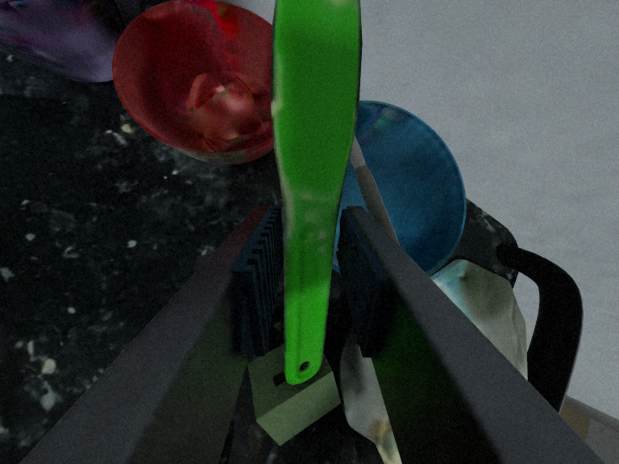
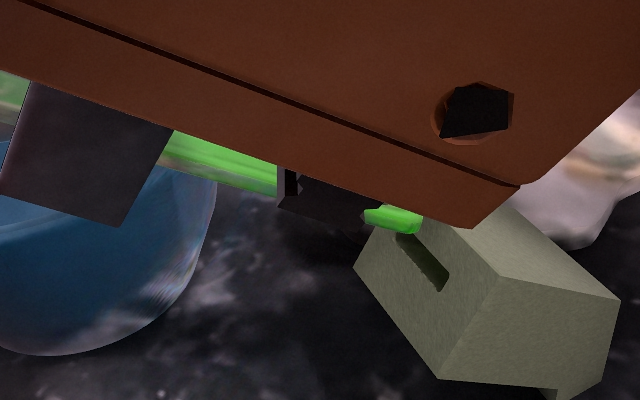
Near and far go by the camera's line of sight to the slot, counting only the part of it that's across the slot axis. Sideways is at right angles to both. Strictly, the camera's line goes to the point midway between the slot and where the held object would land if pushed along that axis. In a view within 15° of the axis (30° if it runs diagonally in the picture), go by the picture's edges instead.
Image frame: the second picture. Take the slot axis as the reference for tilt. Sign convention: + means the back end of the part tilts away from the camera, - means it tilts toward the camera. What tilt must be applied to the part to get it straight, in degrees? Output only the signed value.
-18
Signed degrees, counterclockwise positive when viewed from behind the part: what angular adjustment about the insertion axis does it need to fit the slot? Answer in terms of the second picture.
-3
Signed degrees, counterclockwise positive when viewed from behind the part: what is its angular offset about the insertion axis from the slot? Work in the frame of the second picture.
+3
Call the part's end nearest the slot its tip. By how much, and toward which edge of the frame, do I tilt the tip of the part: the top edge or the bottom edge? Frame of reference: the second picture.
3° toward the top edge
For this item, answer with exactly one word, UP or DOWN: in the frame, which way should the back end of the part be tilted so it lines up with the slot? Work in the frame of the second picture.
DOWN
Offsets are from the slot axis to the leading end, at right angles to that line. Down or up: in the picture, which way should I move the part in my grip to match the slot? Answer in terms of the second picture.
down
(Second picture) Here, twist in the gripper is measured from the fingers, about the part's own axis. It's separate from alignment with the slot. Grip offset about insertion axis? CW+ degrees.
-26°
